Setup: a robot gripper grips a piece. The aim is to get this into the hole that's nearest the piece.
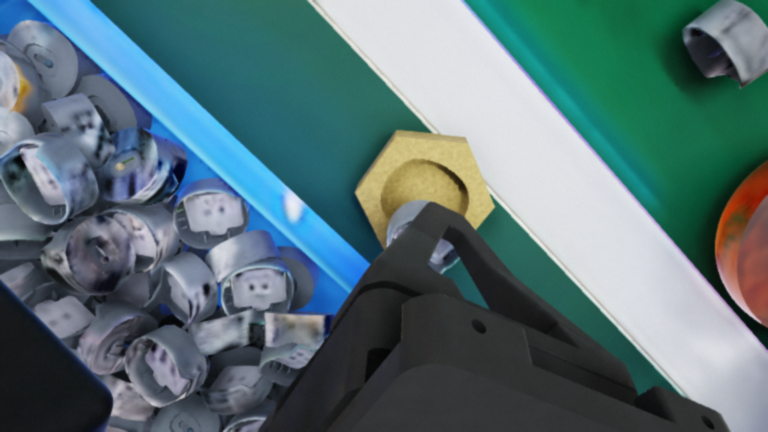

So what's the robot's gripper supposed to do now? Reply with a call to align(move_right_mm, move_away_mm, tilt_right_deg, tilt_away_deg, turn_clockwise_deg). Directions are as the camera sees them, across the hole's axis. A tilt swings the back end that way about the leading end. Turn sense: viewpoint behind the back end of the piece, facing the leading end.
align(0.3, -9.2, -1, -12, 0)
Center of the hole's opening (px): (424, 200)
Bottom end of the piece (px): (425, 231)
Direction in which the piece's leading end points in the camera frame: [0.03, -0.53, 0.85]
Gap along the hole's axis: 8.0 mm
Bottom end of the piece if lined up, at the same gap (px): (424, 207)
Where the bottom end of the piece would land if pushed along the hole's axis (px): (424, 223)
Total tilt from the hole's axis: 11.8 degrees
